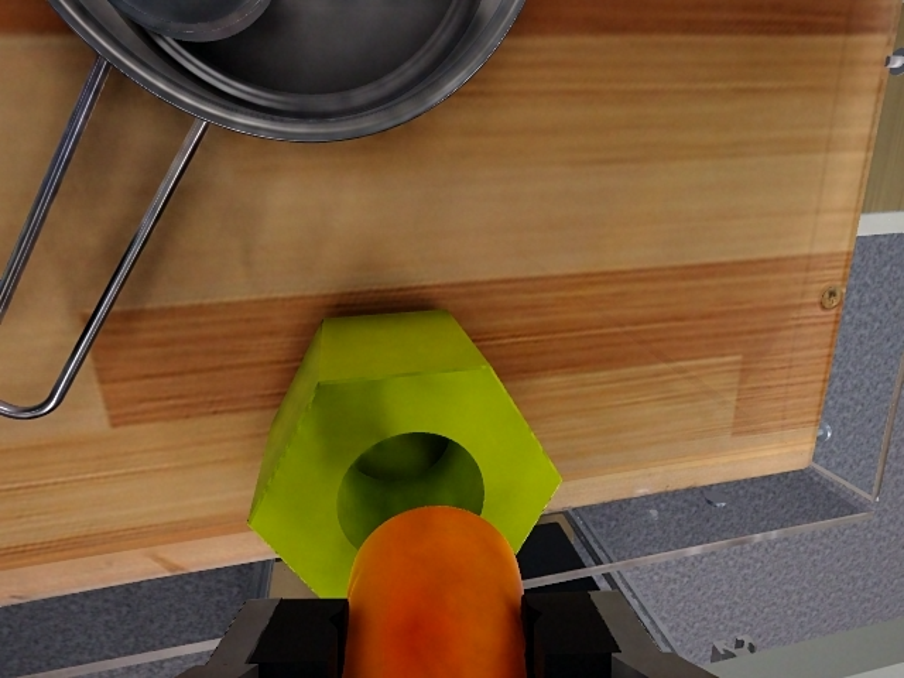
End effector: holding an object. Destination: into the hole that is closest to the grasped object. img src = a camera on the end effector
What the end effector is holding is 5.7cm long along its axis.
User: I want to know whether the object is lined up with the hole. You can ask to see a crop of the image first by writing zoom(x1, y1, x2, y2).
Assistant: zoom(260, 318, 620, 678)
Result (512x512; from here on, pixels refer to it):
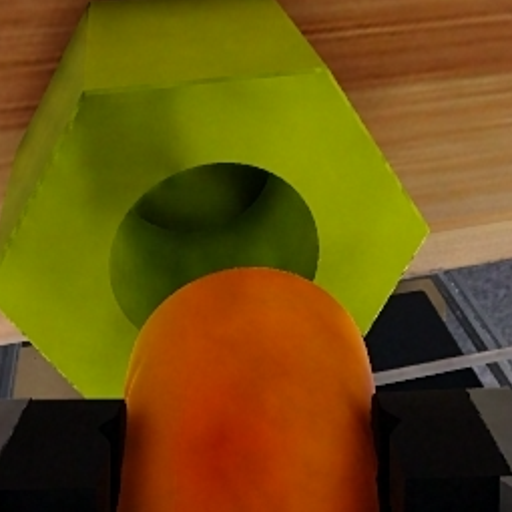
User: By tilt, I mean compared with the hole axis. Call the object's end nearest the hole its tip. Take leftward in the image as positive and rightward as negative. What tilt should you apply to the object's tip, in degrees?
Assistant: 8°
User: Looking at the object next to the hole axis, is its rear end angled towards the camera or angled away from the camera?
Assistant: towards
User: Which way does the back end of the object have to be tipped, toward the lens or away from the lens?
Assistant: Away from the lens
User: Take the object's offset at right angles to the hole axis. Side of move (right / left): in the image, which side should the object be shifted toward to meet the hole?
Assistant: Left
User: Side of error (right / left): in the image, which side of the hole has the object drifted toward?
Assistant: Right
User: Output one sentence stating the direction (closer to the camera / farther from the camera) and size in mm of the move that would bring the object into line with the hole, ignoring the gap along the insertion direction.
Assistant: Move it 5.0 mm closer to the camera.
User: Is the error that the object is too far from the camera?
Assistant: Yes
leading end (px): x=252, y=379
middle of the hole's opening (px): x=218, y=262
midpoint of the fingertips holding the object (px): x=249, y=448
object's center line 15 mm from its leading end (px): x=253, y=468
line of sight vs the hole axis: 35°
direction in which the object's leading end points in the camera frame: [-0.04, -0.20, 0.98]
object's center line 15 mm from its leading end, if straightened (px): x=276, y=478
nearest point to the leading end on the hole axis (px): x=239, y=349
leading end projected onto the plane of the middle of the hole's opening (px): x=229, y=288
